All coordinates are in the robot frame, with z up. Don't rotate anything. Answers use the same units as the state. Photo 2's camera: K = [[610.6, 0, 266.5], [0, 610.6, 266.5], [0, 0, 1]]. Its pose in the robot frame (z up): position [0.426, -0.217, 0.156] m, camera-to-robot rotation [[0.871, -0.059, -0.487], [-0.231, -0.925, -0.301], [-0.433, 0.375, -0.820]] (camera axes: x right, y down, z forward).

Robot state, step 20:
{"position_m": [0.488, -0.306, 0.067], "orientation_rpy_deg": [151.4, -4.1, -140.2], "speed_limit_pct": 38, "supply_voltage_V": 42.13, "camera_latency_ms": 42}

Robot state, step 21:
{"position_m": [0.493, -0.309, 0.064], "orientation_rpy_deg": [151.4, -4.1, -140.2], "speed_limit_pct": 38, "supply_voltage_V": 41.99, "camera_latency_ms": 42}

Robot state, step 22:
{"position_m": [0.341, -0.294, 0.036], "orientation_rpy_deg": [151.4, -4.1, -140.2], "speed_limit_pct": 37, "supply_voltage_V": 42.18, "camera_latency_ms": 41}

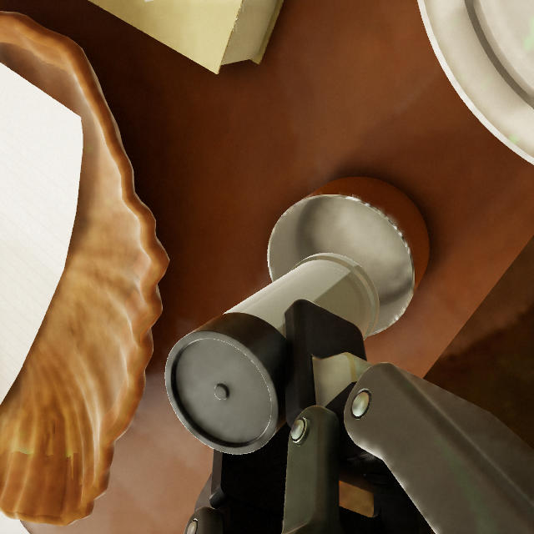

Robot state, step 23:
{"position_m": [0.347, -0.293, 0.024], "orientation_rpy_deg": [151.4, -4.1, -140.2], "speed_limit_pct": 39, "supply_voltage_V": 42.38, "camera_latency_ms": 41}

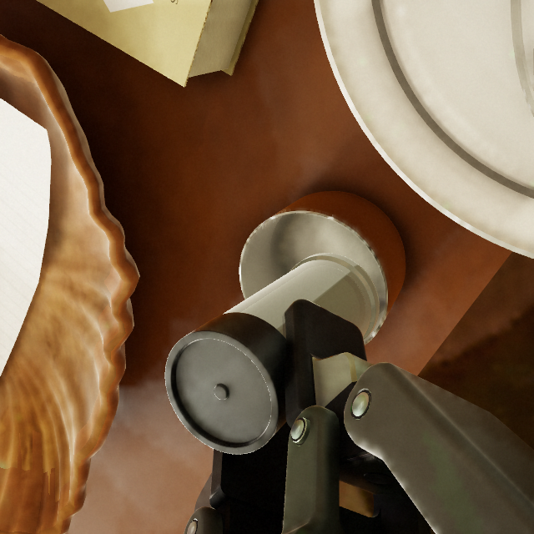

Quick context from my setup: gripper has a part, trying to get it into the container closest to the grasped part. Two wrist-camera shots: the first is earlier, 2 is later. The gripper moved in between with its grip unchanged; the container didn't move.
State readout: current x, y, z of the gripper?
[0.347, -0.293, 0.024]
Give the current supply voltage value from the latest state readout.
42.38 V
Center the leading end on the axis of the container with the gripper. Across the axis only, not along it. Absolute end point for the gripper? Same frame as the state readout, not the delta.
[0.339, -0.289, 0.024]
